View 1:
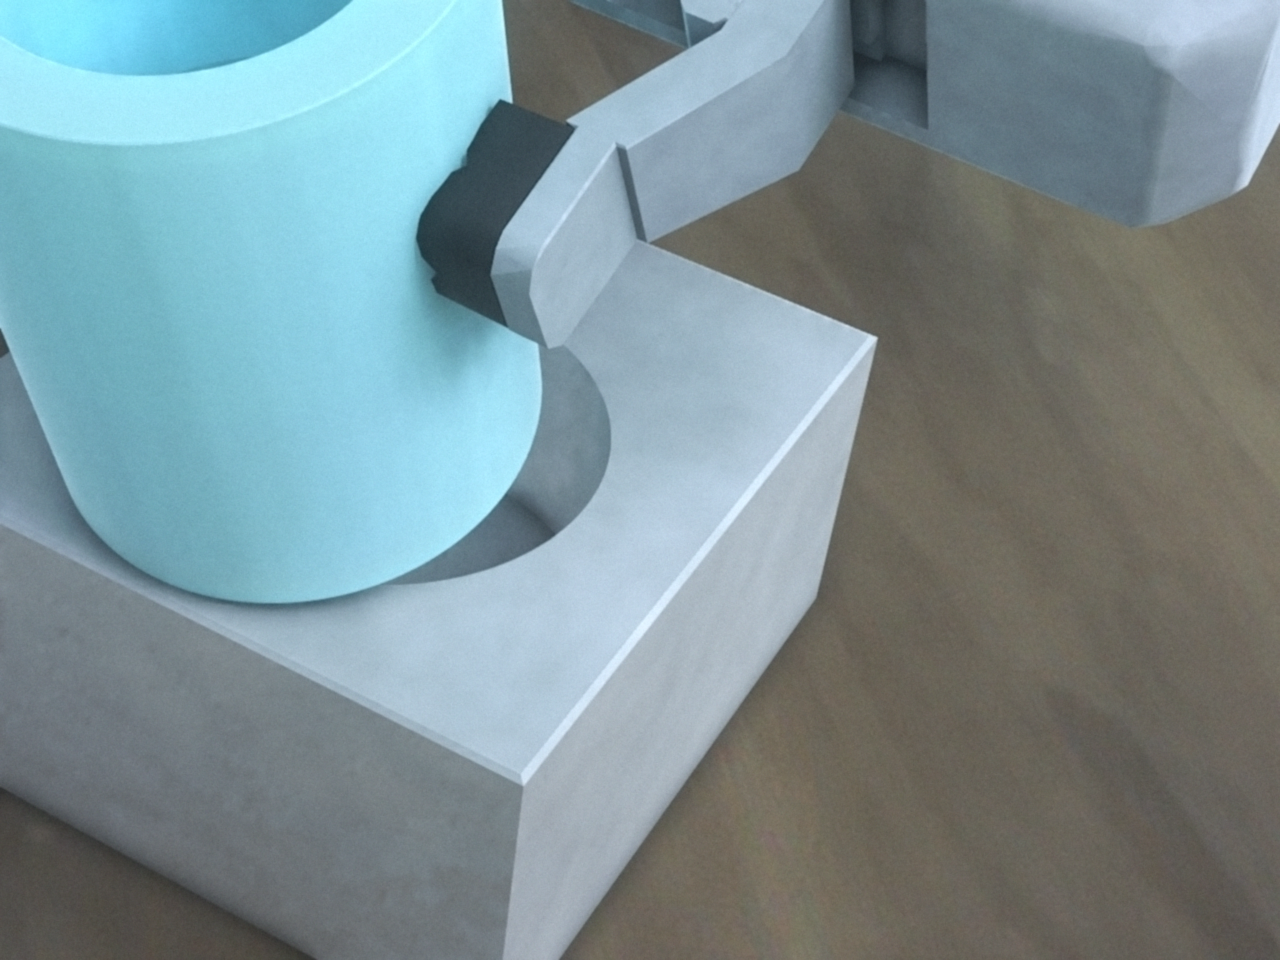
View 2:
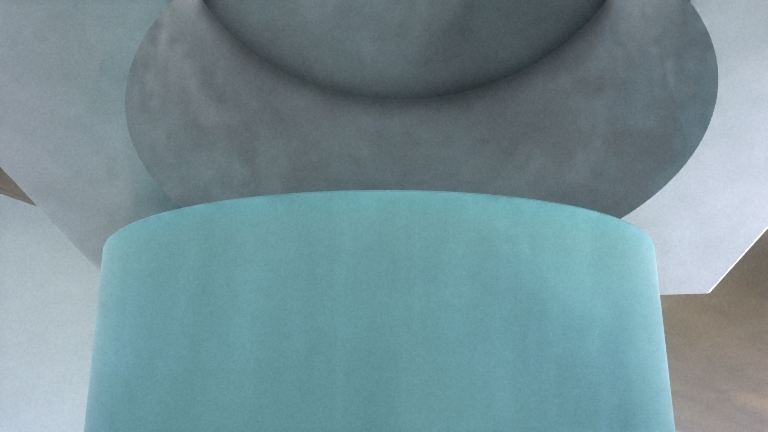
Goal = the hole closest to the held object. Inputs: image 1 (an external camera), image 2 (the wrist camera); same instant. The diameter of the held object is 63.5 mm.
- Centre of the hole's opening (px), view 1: [378, 419]
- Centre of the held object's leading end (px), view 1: [300, 400]
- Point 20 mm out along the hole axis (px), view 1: [383, 303]
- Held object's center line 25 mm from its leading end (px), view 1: [268, 274]
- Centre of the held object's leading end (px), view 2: [379, 266]
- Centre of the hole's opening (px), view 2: [417, 155]
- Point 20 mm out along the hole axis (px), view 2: [425, 317]
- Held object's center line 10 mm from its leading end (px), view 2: [379, 348]
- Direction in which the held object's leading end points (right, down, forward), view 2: [-0.01, -0.96, 0.26]
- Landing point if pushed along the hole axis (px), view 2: [378, 206]
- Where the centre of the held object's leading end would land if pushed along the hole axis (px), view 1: [299, 449]

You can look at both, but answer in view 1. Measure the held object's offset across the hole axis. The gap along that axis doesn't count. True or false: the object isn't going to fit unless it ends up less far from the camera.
False

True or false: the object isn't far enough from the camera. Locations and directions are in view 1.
True

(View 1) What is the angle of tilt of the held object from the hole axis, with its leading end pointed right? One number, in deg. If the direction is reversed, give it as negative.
9

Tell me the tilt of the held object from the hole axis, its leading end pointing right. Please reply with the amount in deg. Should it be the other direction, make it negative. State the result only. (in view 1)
9

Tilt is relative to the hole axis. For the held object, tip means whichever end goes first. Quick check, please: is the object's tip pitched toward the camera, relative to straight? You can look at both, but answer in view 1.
No

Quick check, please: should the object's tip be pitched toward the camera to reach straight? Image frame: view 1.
Yes
